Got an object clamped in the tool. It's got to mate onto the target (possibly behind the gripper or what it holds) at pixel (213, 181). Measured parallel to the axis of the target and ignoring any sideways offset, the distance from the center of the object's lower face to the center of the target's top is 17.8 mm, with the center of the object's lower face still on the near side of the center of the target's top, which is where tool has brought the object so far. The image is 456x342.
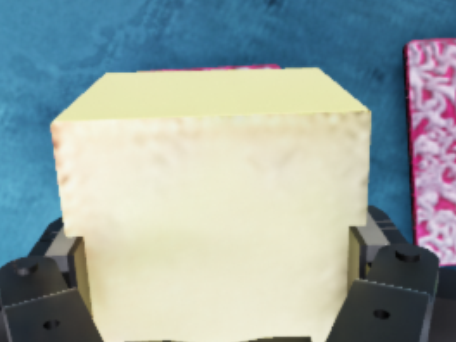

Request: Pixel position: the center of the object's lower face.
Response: (216, 174)
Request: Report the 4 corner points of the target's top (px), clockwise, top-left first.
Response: (132, 70), (283, 63), (294, 291), (142, 298)
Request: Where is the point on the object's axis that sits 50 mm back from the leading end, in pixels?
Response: (219, 238)
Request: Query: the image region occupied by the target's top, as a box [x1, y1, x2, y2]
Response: [132, 63, 294, 298]
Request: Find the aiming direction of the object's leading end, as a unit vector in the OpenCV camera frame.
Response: [0.00, -0.28, 0.96]
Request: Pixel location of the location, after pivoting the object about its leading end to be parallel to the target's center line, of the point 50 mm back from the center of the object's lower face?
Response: (219, 186)
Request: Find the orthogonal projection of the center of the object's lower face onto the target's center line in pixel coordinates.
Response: (214, 185)
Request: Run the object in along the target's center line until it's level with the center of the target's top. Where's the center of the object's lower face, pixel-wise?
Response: (215, 171)
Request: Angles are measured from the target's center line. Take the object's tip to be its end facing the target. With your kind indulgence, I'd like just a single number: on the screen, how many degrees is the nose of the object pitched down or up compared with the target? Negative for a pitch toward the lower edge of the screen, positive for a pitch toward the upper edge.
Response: +16°
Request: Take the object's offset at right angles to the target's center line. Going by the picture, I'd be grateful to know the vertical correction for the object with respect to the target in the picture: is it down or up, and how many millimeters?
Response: Down, 3.9 mm
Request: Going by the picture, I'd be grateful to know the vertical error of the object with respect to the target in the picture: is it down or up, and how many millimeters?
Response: Up, 3.9 mm
